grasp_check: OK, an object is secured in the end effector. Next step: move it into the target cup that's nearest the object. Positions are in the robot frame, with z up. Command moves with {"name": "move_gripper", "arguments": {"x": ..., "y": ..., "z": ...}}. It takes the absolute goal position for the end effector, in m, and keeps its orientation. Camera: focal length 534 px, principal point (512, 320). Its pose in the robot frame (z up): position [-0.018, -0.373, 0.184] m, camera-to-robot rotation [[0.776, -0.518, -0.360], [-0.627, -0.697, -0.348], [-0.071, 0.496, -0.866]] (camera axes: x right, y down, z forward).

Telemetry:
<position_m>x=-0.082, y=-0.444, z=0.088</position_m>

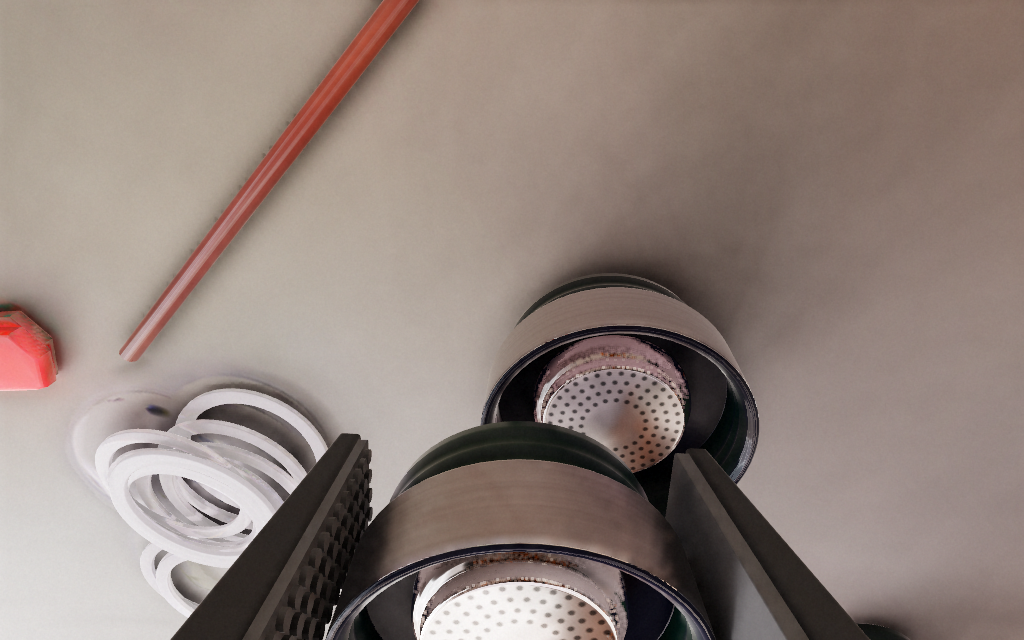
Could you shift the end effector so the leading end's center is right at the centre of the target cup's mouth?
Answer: {"name": "move_gripper", "arguments": {"x": -0.057, "y": -0.450, "z": 0.071}}
